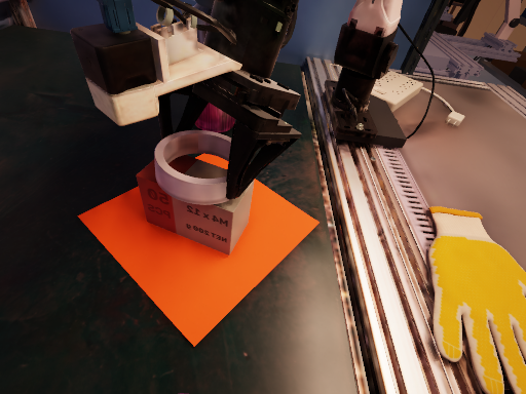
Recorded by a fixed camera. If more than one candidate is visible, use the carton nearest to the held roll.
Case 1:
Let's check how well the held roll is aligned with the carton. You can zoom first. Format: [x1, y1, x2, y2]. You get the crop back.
[90, 70, 300, 280]
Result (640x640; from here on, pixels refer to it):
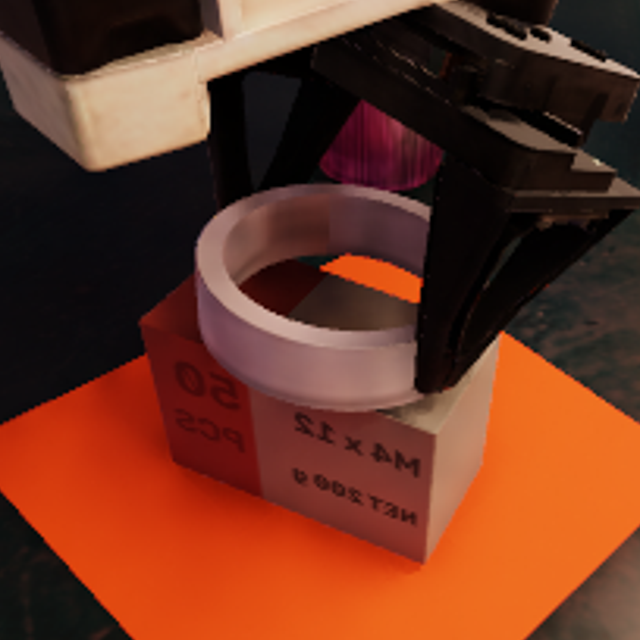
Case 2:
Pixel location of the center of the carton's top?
x=325, y=326
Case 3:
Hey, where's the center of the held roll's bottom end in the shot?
x=343, y=318
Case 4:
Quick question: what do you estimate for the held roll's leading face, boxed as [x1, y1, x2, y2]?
[199, 242, 475, 412]
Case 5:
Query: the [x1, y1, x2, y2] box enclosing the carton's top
[135, 235, 503, 435]
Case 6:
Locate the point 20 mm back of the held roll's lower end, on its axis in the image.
x=346, y=267
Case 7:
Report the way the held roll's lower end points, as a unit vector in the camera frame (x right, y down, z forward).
[-0.19, 0.73, 0.65]
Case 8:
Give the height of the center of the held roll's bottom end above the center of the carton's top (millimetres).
5.8 mm
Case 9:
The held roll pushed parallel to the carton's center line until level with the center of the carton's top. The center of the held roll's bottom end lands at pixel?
x=343, y=331
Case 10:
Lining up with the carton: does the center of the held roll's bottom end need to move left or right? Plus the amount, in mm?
Left, 5.6 mm
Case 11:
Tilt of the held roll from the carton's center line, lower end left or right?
Left
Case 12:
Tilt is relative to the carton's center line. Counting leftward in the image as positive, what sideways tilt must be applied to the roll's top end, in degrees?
4.0°
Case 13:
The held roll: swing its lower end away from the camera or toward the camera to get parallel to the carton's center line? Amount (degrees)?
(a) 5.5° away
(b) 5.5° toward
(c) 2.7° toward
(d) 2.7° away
d
